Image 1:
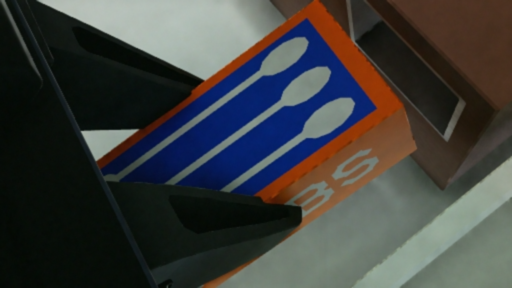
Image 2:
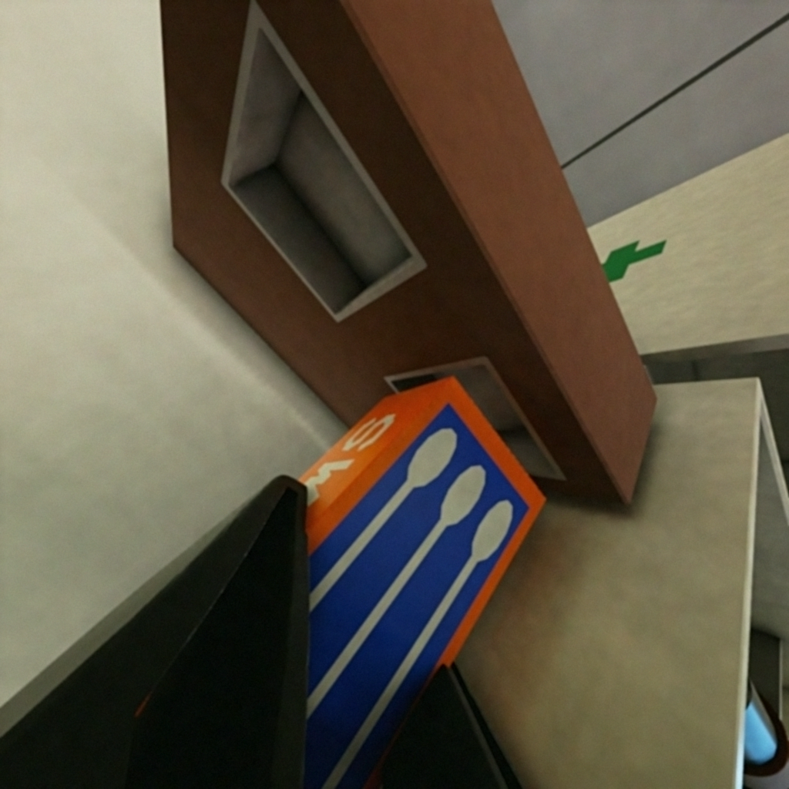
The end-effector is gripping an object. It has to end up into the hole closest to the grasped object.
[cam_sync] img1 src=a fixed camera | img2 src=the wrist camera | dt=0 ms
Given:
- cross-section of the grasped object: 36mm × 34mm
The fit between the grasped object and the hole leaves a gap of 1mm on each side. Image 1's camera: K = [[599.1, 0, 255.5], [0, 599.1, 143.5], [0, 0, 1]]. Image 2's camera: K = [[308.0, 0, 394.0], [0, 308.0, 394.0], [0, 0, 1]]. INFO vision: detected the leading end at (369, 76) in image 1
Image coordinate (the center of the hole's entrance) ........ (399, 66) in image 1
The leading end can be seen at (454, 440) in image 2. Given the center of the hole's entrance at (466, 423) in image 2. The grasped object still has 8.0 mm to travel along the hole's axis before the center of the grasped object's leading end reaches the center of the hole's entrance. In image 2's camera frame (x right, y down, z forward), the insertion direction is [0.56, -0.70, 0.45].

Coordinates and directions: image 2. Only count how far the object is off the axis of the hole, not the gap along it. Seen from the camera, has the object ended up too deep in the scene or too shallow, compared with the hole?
Too shallow
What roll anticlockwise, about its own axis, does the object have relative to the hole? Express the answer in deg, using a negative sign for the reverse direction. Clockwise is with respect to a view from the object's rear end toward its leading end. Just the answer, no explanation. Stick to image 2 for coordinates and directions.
9
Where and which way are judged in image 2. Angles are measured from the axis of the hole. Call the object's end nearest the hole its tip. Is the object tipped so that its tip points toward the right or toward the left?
Its tip points toward the right.
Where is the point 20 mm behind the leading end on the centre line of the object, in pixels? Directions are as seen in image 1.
(306, 122)
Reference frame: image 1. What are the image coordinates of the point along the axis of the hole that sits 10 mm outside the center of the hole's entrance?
(369, 90)
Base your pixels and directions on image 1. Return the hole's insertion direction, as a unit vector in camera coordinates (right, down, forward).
[0.77, -0.63, -0.02]
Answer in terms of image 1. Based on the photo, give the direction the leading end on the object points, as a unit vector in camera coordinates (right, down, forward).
[0.81, -0.58, -0.11]
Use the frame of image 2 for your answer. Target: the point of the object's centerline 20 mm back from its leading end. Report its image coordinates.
(406, 499)
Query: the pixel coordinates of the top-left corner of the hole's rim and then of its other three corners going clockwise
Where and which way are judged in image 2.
(389, 381), (483, 363), (557, 475), (455, 460)
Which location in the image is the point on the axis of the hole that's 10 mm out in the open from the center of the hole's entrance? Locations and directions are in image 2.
(448, 451)
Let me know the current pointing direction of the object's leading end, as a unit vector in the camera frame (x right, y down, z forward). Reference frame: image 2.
[0.65, -0.63, 0.42]
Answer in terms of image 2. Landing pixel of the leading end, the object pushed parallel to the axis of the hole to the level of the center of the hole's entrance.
(468, 418)
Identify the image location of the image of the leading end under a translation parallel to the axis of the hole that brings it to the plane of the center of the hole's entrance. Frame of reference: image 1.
(394, 57)
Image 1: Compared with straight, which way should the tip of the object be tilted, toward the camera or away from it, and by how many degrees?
Away from the camera, 5°
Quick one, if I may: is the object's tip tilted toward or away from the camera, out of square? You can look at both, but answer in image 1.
Toward
